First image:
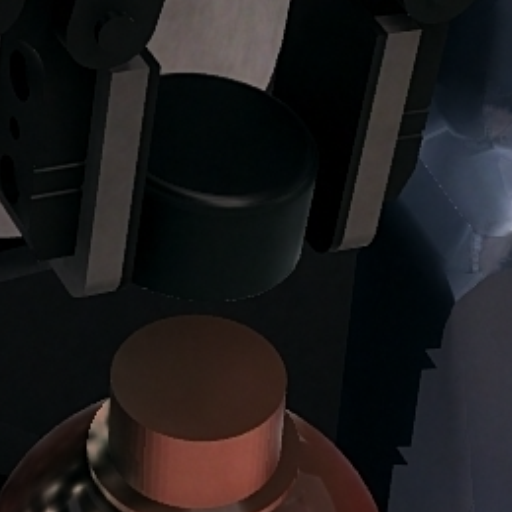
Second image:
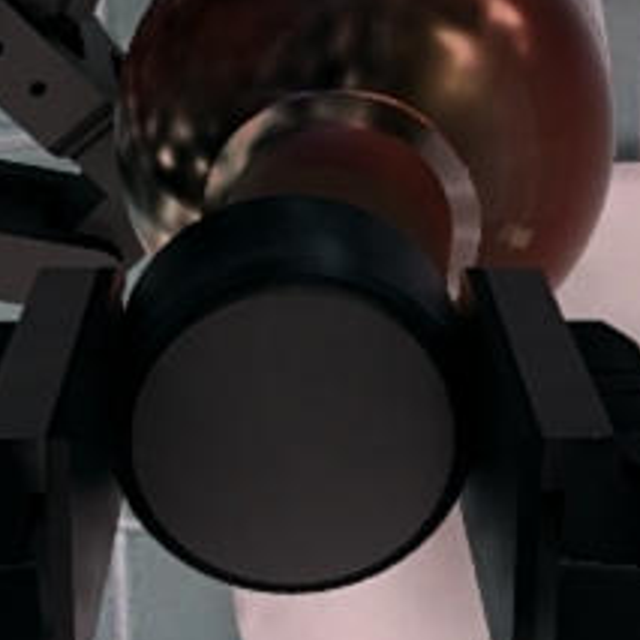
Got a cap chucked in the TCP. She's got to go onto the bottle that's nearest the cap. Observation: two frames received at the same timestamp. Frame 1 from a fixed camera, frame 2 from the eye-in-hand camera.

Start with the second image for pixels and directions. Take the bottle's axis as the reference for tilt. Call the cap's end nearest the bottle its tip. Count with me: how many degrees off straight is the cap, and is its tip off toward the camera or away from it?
3 degrees, away from the camera.
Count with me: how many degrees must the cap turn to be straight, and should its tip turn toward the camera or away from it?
3 degrees, toward the camera.
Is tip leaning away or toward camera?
away
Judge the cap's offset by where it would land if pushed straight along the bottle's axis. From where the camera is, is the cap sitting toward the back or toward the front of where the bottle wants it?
front
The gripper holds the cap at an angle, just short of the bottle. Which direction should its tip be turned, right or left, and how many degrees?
Right, 7 degrees
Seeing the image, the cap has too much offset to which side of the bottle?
The left
